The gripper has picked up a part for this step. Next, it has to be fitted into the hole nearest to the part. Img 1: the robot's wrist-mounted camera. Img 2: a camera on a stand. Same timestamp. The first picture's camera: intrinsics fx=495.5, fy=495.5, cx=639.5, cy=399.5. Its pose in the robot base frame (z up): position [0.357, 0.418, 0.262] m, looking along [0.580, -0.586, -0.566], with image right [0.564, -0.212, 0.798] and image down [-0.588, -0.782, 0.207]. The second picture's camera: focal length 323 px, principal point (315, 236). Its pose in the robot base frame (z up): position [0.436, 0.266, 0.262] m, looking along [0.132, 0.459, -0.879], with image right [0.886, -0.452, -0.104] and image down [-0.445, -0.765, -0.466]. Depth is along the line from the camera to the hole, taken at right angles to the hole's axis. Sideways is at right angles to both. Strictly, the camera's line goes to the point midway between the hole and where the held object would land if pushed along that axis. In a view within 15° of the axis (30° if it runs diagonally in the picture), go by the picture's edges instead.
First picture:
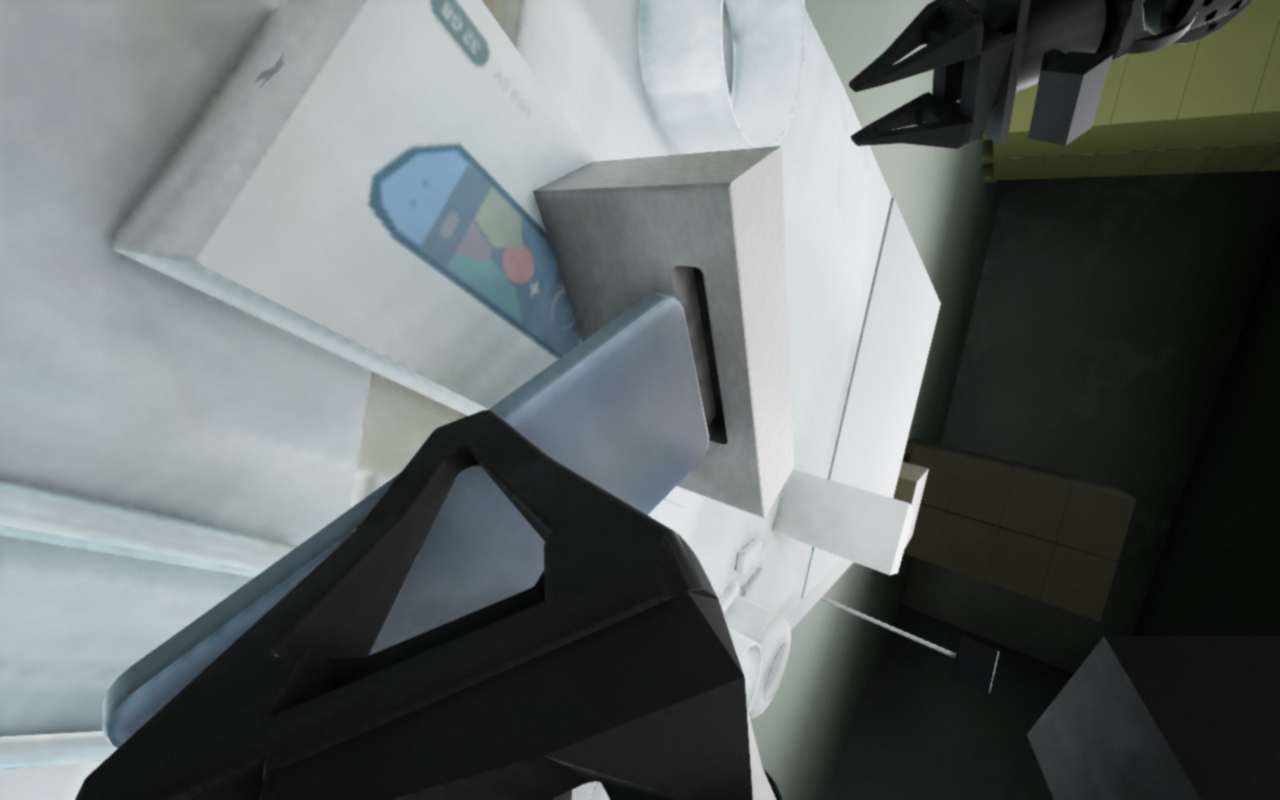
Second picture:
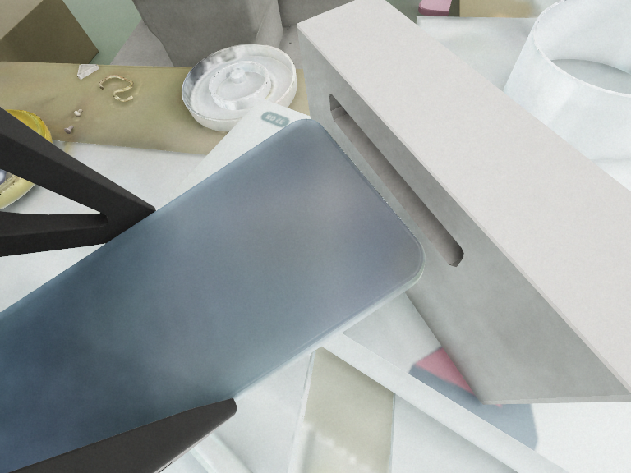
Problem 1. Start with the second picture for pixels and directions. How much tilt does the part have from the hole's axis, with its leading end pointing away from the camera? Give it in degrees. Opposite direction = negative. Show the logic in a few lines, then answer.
If it were straight, the part would be seen about 70° from end-on
It's seen about 77° from end-on
Its rear end leans 77 - 70 = 7° farther from the camera, so its leading end points closer to the camera
Final answer: -7

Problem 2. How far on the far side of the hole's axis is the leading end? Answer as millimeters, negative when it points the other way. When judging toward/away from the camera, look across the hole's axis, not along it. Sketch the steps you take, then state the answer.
The second picture: leading end at (366, 180), hole at (384, 170)
The first picture: leading end at (691, 375), hole at (701, 365)
Let g be the gap along the axis, d the offset away from the second picture's camera, and s the offset downward in the second picture
s ≈ 0.2 mm
In the second picture it looks 6.4 mm out along the axis: 0.92 g + 0.39 d = 6.4
In the first picture it looks -0.4 mm across the axis (right is positive): -0.99 d + 0.14 s = -0.4
Solving: g = 6.8 mm, d = 0.4 mm
Final answer: 0.4

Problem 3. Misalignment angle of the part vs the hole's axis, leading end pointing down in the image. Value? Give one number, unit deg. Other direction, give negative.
-7

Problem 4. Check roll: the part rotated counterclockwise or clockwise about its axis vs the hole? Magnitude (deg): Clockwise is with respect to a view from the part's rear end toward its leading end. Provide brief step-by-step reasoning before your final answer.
Across its leading end, its midline runs from (317, 122) to (429, 255)
Matched to the hole, that would run from (318, 123) to (429, 255)
So it's rolled about 1° clockwise
Final answer: 1° clockwise

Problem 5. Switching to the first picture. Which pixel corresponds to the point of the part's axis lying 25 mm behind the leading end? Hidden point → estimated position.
(642, 418)

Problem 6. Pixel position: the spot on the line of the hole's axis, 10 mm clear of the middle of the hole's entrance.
(687, 381)

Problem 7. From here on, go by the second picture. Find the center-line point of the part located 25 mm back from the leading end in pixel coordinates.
(301, 222)

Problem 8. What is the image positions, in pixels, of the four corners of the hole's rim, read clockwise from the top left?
(328, 90), (466, 253), (453, 270), (330, 116)

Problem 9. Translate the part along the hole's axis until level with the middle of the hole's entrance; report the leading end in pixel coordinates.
(384, 171)

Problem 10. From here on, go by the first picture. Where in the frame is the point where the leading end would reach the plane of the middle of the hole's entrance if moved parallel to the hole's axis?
(700, 364)

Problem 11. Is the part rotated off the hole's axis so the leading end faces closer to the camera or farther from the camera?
closer

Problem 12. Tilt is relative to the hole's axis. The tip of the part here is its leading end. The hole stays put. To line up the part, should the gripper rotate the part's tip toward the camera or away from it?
Rotate the tip 8° away from the camera.
